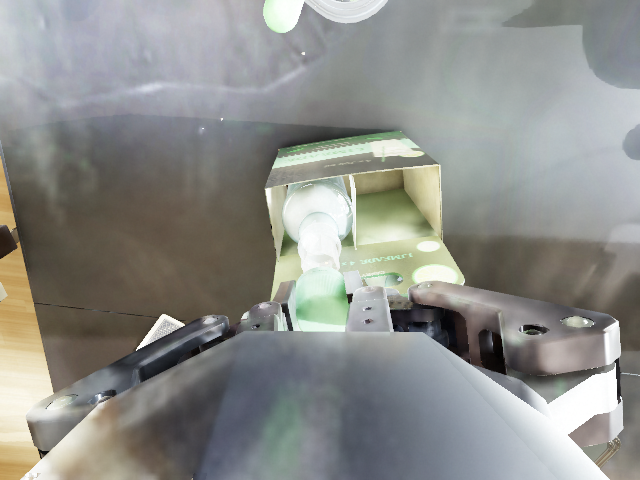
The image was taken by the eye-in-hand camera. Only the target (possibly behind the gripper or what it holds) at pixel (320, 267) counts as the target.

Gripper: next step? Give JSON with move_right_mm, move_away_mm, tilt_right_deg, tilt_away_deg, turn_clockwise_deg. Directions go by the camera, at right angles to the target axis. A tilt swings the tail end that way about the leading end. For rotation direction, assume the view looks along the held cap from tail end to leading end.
{"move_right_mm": 0.1, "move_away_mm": -0.1, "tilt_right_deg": -1, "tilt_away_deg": 0, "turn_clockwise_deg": 0}
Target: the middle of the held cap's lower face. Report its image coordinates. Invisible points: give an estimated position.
(321, 288)
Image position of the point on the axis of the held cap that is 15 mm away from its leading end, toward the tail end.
(323, 307)
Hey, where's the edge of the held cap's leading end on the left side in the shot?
(295, 289)
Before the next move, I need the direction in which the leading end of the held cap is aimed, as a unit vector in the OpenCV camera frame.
[-0.05, -0.46, 0.89]
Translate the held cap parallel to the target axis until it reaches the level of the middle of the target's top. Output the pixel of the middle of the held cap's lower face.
(320, 267)
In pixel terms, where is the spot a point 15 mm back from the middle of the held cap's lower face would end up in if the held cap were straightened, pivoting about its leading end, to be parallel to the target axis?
(322, 307)
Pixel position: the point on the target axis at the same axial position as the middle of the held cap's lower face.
(321, 287)
